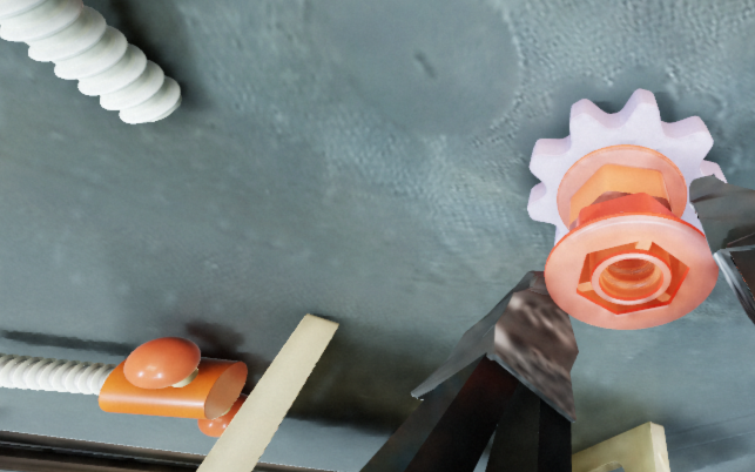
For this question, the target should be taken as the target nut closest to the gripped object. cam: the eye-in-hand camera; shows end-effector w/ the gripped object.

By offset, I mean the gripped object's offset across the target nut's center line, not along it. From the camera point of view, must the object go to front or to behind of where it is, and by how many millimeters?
To behind, 2.4 mm
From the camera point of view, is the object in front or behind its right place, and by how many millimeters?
In front, 2.4 mm
